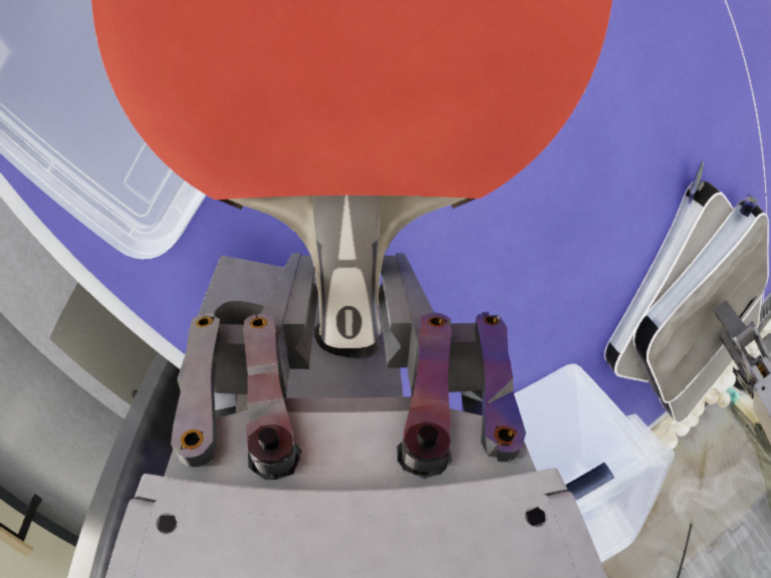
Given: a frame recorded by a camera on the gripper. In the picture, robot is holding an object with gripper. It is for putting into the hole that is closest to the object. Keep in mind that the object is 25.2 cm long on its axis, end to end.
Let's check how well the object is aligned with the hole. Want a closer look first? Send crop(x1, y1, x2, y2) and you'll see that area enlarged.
crop(240, 190, 490, 440)
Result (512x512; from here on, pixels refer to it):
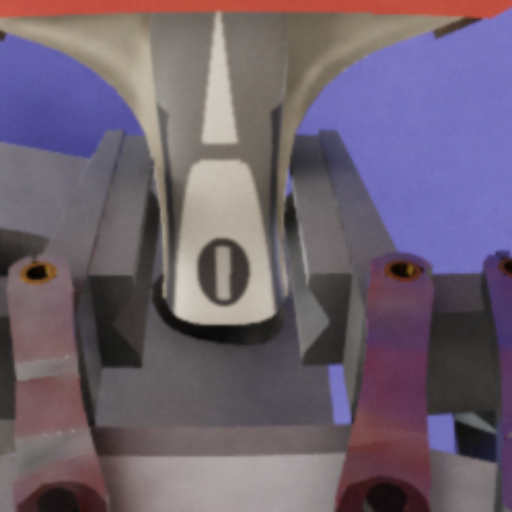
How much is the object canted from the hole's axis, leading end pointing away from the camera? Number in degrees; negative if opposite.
+12
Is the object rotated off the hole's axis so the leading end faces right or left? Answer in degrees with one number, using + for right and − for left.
+12
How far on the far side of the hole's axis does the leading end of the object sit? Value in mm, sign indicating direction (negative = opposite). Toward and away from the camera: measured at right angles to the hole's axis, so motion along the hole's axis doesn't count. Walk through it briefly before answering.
Leading end at (224, 289), hole at (219, 303)
Gap along the axis ≈ 6.4 mm
Pushed straight in, it lands at (219, 303)
Its miss has a component of 0.2 px toward the camera
Scale that way ≈ 2.65 px/mm
Offset = 0.2 / 2.65 = 0.1 mm
So: -0.1
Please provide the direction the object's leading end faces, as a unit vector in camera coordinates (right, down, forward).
[-0.06, 0.62, 0.78]
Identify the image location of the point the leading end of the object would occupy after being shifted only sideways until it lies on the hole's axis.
(225, 289)
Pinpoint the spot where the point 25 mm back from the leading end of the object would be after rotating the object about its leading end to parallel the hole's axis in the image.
(248, 228)
